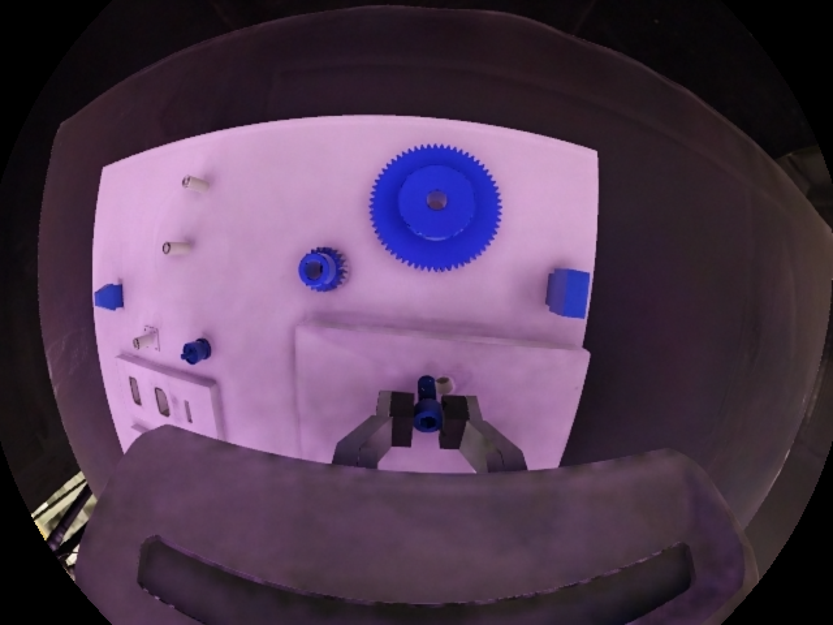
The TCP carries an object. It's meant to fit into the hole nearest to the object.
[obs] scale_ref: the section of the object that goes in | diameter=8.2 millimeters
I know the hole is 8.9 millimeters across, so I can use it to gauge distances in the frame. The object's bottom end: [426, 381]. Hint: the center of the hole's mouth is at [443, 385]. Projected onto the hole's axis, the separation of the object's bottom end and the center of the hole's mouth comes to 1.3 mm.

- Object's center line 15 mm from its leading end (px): [427, 402]
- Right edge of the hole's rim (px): [452, 384]
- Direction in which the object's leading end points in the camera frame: [0.01, -0.41, 0.91]
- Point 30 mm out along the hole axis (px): [447, 415]
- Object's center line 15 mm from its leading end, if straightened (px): [426, 394]
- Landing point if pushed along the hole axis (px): [426, 380]

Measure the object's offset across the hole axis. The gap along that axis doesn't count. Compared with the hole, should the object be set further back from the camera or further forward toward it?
Further back

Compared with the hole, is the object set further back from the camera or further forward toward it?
Further forward

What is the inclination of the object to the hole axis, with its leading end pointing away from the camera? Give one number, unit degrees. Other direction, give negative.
-16

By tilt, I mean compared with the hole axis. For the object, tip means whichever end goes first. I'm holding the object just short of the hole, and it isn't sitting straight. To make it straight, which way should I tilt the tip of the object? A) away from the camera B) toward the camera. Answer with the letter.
A

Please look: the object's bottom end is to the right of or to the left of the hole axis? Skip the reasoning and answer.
Left

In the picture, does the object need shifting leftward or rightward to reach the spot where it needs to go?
It needs shifting rightward.
